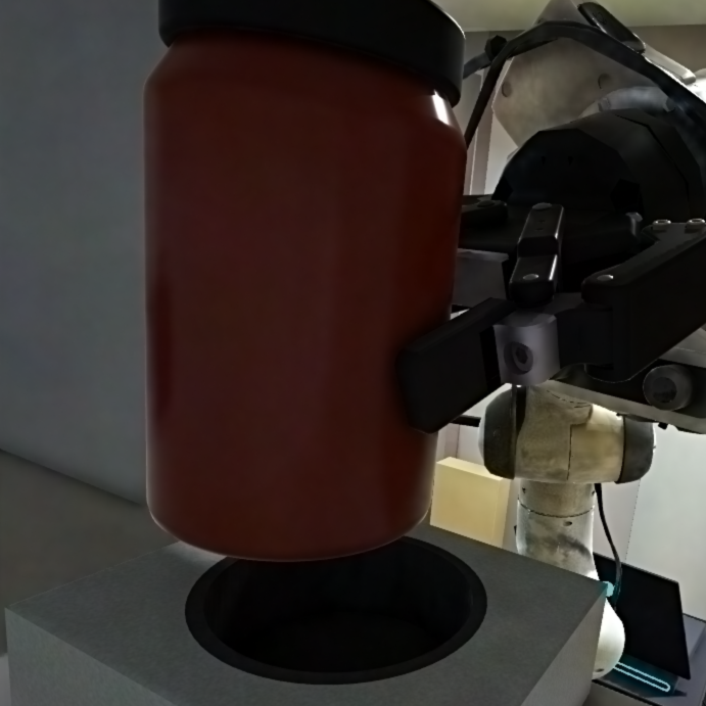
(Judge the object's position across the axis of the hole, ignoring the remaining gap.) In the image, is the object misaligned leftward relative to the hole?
Yes
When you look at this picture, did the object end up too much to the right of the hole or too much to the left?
left
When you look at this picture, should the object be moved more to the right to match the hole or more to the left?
right
